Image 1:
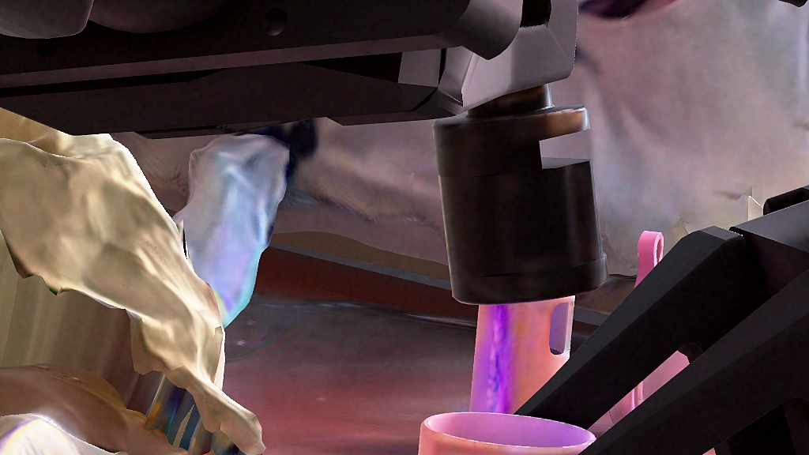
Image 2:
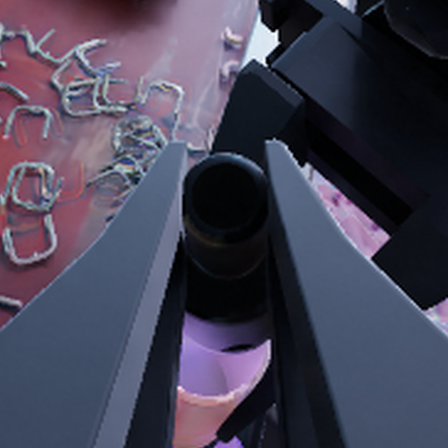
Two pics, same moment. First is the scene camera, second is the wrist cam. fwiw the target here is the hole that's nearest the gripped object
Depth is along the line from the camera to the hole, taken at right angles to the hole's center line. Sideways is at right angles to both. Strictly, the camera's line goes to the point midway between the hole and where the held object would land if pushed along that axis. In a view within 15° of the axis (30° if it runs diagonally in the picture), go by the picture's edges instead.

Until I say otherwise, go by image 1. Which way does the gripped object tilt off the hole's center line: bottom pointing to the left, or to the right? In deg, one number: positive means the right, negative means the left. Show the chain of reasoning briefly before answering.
Bottom at [530, 291]
30 mm back along its center line: [511, 120]
If it were straight, that would be at [546, 119]
The difference has a component of 35.6 px to the left
At about 5.81 px/mm, that's 35.6 / 5.81 = 6.1 mm
Its top leans asin(6.1 / 30) = 12° that way, so its bottom points to the right
Final answer: 12

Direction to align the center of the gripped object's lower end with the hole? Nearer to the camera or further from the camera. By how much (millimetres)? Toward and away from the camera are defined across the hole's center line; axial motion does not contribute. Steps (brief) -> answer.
Image 1: bottom at [530, 291], hole at [509, 429]
Image 2: bottom at [228, 285], hole at [210, 331]
Let g be the gap along the axis, d the offset away from image 1's camera, and s the offset to the right in image 1
s ≈ 1.5 mm
In image 1 it looks 24.2 mm out along the axis: 0.98 g + 0.18 d = 24.2
In image 2 it looks -0.2 mm across the axis (right is positive): -0.79 d + 0.61 s = -0.2
Solving: g = 24.4 mm, d = 1.4 mm
Final answer: nearer, 1.4 mm

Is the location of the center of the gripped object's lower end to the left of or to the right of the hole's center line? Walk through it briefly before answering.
Bottom at [530, 291], hole at [509, 429]
Gap along the axis ≈ 24.4 mm
Pushed straight in, it lands at [518, 429]
Its miss has a component of 8.6 px to the right
Scale that way ≈ 5.74 px/mm
Offset = 8.6 / 5.74 = 1.5 mm
Final answer: right
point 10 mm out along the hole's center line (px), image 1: [514, 373]
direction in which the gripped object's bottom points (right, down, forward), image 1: [0.12, 0.99, 0.11]
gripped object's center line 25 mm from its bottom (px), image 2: [227, 250]
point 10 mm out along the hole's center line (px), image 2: [216, 317]
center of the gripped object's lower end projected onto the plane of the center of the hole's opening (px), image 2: [212, 322]

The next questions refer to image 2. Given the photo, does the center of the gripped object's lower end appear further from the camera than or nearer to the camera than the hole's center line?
further
